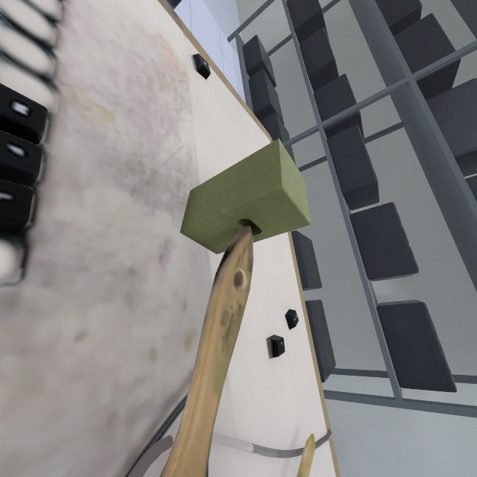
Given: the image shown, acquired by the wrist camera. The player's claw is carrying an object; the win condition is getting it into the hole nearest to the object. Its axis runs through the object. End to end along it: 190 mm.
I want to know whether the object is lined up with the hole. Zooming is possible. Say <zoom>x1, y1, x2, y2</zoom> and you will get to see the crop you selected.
<zoom>170, 180, 320, 330</zoom>
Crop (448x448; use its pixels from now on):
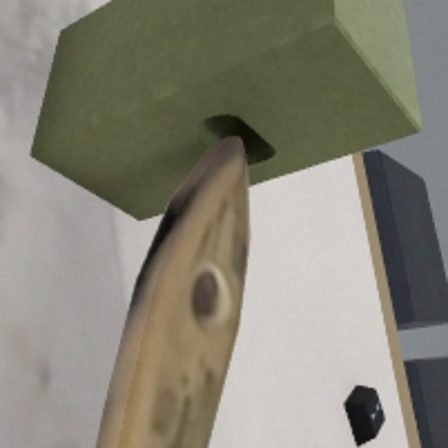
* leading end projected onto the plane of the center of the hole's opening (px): (232, 131)
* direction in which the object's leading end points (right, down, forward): [0.21, -0.84, 0.49]
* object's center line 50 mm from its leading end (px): (170, 400)
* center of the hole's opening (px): (234, 141)
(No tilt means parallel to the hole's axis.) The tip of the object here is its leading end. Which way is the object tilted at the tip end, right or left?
Right
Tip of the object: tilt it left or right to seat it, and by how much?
Left by 9°
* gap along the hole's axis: 2.1 mm
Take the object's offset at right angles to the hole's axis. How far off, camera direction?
3.5 mm too close to the camera.
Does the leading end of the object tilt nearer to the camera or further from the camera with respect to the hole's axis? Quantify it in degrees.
nearer, 1 degree
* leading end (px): (231, 140)
